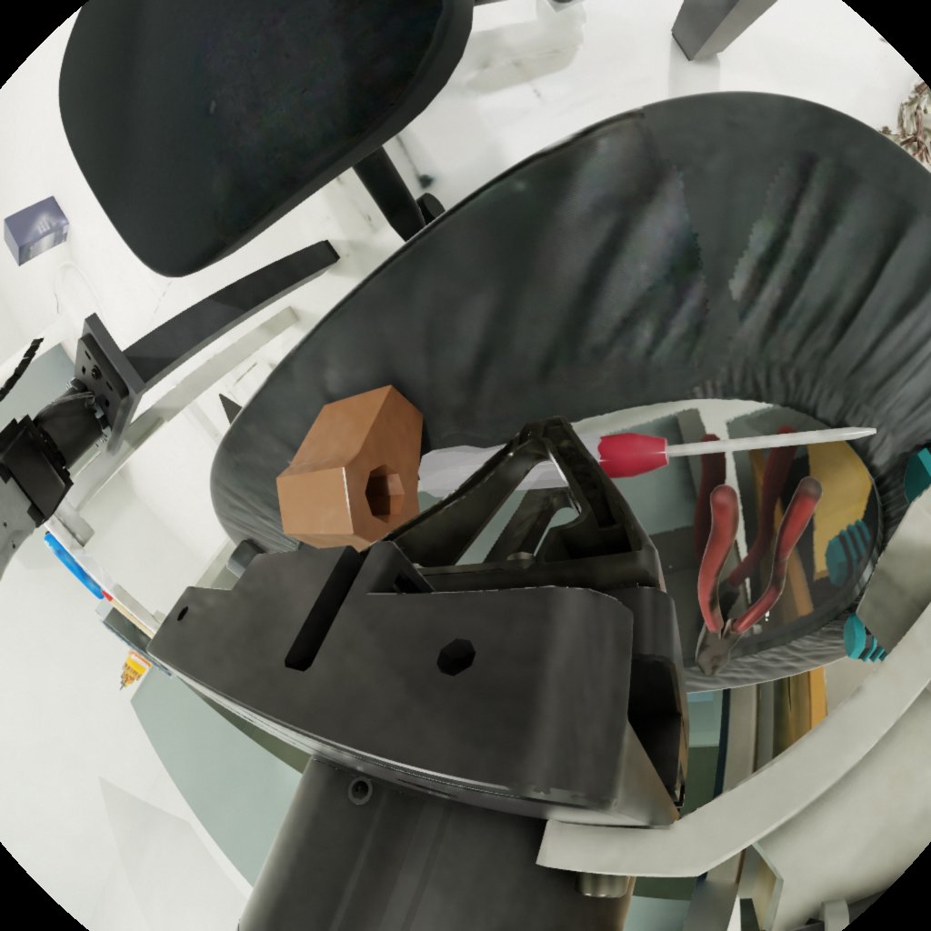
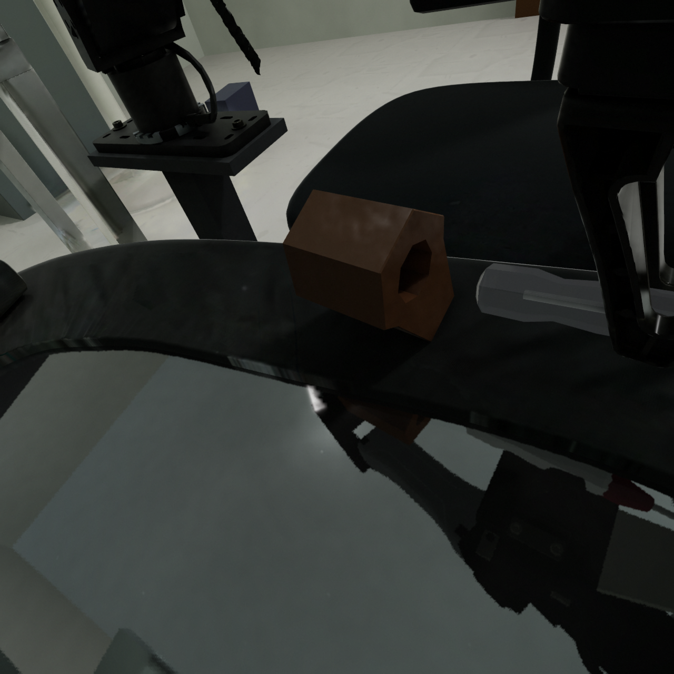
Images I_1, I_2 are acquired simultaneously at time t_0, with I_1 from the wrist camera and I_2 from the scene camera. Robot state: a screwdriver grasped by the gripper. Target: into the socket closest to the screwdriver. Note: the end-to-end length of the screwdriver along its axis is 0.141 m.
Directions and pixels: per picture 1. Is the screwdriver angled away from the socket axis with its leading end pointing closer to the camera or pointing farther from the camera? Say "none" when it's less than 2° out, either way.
farther
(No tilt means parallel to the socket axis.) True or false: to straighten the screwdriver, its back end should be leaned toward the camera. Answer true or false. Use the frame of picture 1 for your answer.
false
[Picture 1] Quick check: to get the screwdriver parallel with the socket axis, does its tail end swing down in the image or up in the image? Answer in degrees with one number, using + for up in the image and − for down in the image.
1.4
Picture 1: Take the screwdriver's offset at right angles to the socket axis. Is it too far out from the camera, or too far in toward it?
Too far in toward the camera, 0.7 mm.
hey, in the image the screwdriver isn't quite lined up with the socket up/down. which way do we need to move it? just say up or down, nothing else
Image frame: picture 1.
down
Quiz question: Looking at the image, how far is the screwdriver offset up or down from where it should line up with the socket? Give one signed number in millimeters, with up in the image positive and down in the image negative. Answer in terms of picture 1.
+5.6 mm
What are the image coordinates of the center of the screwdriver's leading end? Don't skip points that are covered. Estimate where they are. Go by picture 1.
[429, 473]
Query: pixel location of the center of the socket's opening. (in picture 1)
[385, 493]
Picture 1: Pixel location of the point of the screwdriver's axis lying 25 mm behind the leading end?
[487, 468]
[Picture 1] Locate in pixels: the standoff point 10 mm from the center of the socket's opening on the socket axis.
[405, 491]
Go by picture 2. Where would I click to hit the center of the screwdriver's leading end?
[481, 286]
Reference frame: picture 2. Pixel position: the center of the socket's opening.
[415, 271]
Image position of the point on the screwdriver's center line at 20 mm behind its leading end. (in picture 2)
[544, 297]
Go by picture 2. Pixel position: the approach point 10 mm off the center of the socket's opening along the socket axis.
[440, 279]
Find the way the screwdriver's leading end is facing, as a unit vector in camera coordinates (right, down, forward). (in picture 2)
[-0.77, -0.24, 0.59]
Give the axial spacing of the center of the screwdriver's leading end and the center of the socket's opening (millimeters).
22.7
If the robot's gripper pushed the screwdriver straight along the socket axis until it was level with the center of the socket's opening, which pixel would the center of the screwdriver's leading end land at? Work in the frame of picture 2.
[422, 270]
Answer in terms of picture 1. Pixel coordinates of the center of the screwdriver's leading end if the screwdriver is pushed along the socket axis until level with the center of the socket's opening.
[383, 479]
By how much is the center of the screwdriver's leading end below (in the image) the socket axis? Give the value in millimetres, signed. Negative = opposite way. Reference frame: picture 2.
-1.3
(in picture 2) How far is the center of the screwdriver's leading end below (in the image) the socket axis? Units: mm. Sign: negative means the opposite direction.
-1.3
